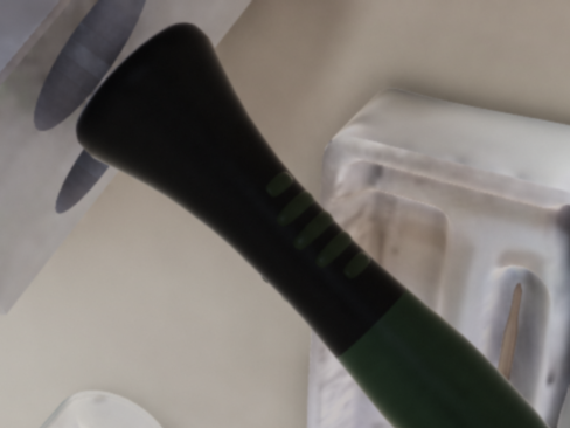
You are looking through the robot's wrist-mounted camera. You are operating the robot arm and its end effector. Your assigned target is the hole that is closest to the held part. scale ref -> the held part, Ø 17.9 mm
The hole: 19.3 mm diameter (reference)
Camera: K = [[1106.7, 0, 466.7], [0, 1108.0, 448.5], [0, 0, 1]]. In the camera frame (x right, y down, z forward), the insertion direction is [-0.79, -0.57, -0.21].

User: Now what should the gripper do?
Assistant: Tilt the held part's back end 9° up in the image, pivoting on its leading end. Move the held part 5.7 mm closer to the camera. Then slide it straight in.
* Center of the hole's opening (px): (92, 52)
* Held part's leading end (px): (125, 72)
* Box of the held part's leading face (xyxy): [66, 12, 183, 129]
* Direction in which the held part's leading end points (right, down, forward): [-0.69, -0.70, -0.20]
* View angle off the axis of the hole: 76°
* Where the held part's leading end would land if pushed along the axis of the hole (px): (106, 57)
